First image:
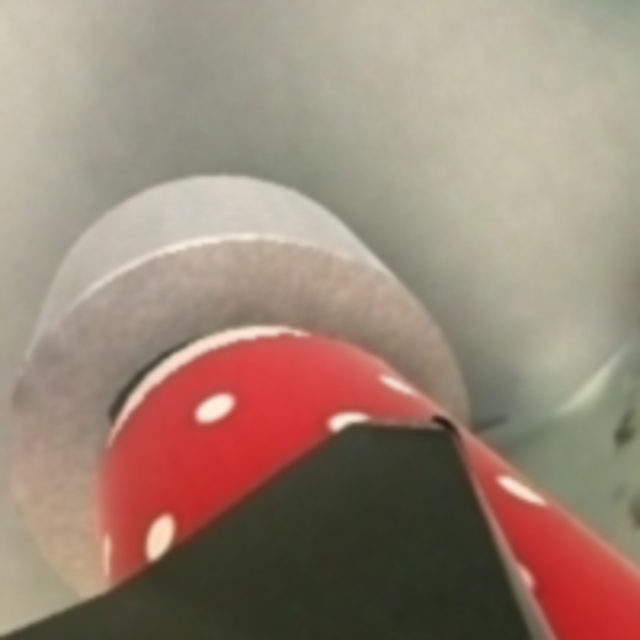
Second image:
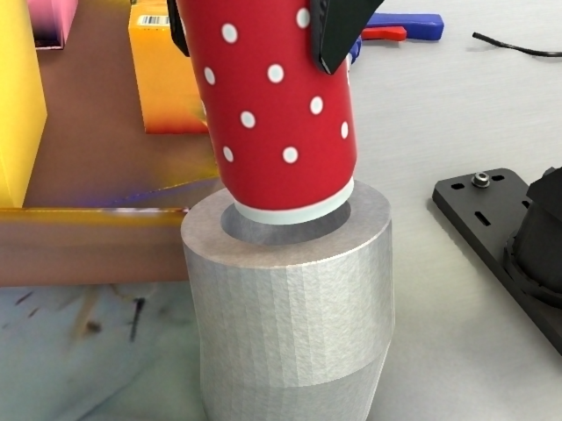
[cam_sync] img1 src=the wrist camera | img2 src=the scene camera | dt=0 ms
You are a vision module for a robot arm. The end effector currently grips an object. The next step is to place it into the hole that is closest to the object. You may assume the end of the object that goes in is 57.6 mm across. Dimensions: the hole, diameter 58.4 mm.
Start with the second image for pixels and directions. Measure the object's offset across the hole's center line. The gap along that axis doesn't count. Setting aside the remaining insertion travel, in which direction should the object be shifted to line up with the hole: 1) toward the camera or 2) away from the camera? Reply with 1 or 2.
2
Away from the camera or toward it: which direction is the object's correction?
Away from the camera.
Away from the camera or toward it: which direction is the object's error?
Toward the camera.
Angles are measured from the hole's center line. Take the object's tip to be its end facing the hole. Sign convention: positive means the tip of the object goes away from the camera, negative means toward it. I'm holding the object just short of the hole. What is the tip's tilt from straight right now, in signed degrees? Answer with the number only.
7
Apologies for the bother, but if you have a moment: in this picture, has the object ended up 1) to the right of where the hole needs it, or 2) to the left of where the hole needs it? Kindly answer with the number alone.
1
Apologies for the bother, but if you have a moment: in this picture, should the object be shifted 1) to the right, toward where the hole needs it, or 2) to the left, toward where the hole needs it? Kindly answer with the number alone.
2
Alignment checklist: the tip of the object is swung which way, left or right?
right
